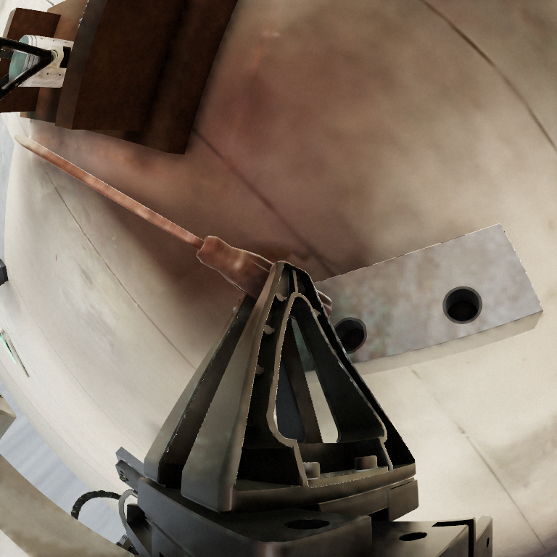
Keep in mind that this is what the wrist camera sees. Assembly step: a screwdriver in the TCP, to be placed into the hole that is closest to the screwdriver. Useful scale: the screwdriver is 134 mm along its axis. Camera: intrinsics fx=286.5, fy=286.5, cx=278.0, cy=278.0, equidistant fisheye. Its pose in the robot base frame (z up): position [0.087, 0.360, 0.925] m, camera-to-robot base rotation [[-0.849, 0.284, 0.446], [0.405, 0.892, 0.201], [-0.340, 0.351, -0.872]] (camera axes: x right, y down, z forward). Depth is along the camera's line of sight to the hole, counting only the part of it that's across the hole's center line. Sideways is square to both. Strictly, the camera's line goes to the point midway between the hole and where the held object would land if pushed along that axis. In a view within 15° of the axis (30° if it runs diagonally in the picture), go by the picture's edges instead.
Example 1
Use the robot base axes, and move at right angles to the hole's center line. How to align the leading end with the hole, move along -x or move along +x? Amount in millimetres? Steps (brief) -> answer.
Move right ≈ 1.8 mm, along [-0.83, -0.32, -0.46]
Move to the far side ≈ -5.9 mm, along [0.56, -0.48, -0.68]
x: 1.8 × -0.83 + -5.9 × 0.56 = -4.8 mm
Answer: -x, 4.8 mm

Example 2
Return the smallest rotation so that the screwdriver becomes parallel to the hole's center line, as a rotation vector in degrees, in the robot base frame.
[-5, -12, -17]

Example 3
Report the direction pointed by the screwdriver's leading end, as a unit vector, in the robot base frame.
[-0.35, 0.81, -0.47]

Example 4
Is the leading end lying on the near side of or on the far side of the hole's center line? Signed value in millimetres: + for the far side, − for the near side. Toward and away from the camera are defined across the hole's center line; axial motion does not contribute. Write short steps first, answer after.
Leading end at (323, 314), hole at (347, 335)
Gap along the axis ≈ 15.6 mm
Pushed straight in, it lands at (337, 329)
Its miss has a component of 11.3 px to the far side
Scale that way ≈ 1.91 px/mm
Offset = 11.3 / 1.91 = 5.9 mm
Answer: 5.9

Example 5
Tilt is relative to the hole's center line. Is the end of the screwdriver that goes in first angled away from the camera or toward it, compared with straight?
toward

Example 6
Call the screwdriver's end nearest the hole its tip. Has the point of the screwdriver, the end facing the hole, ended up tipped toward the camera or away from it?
Toward the camera

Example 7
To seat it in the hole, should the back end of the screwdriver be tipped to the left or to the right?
right

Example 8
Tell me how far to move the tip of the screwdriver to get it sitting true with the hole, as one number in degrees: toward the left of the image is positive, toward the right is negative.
14°
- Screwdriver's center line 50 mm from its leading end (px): (214, 253)
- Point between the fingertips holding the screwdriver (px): (277, 279)
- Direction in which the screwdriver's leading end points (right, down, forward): [0.78, 0.46, 0.42]
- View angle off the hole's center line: 31°
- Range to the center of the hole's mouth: 12.6 cm
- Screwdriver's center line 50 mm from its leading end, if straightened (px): (249, 236)
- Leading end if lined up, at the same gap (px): (334, 320)
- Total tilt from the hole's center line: 21°
